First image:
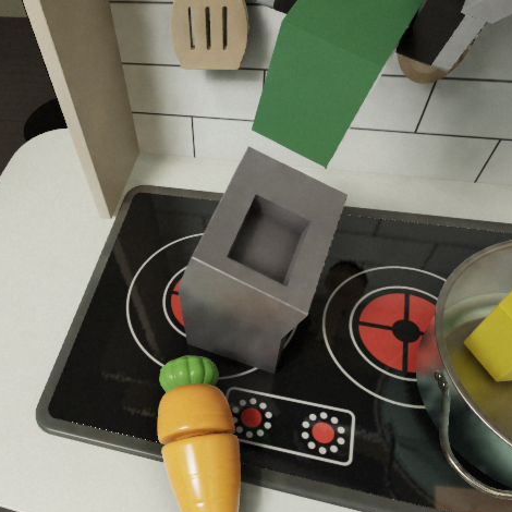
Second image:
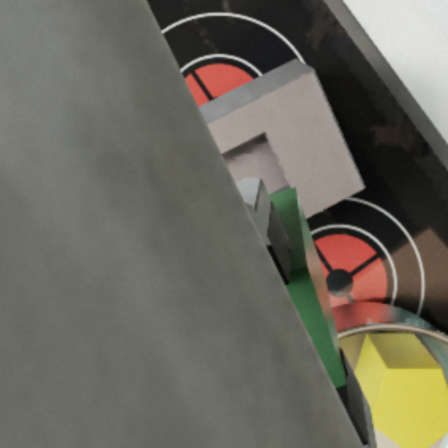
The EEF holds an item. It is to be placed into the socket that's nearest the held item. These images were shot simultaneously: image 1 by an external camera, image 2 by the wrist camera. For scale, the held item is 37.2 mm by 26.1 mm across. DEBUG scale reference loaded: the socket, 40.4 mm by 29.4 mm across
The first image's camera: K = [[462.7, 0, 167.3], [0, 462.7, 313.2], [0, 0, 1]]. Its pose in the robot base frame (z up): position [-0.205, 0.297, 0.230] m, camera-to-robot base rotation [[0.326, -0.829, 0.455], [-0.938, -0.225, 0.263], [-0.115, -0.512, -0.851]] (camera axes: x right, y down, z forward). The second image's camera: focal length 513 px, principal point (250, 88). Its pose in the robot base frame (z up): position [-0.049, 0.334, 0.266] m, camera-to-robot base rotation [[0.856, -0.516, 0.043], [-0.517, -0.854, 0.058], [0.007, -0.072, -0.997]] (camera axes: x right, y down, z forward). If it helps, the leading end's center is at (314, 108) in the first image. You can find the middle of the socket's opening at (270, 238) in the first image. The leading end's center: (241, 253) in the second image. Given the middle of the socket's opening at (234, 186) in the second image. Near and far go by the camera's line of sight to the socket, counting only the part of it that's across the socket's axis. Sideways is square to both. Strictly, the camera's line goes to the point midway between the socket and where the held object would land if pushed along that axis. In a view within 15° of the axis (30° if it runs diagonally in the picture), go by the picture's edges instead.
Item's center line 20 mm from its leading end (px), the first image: (337, 55)
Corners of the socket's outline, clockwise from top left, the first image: (255, 194), (311, 221), (287, 286), (226, 256)
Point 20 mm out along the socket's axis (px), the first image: (289, 211)
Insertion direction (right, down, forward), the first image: [-0.19, 0.41, 0.89]
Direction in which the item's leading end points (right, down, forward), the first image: [-0.02, 0.31, 0.95]
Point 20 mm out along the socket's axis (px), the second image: (242, 208)
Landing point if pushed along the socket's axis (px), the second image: (213, 162)
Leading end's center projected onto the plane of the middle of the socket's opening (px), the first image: (243, 230)
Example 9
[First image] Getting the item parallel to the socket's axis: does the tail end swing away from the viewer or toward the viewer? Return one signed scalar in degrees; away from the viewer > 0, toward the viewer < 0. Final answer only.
10.7
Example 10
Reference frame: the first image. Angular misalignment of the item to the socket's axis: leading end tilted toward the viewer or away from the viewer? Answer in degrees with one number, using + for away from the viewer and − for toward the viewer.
10.7
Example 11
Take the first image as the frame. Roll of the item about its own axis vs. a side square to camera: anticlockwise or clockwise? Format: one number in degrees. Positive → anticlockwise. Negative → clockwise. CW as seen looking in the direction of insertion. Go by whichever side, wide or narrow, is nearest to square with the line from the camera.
-7.2
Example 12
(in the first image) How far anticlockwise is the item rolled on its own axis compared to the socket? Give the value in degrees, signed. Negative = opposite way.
-6.8
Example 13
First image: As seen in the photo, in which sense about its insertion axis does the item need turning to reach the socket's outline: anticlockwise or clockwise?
anticlockwise
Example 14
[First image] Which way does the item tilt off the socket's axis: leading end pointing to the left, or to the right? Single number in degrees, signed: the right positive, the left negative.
4.7
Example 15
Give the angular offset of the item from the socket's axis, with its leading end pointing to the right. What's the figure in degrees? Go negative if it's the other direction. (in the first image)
4.7
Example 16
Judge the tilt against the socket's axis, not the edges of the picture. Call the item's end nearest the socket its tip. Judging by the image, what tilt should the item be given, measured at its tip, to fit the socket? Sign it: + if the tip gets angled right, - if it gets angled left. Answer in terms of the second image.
-10.7°
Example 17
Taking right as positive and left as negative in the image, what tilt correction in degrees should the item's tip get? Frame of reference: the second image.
-10.7°
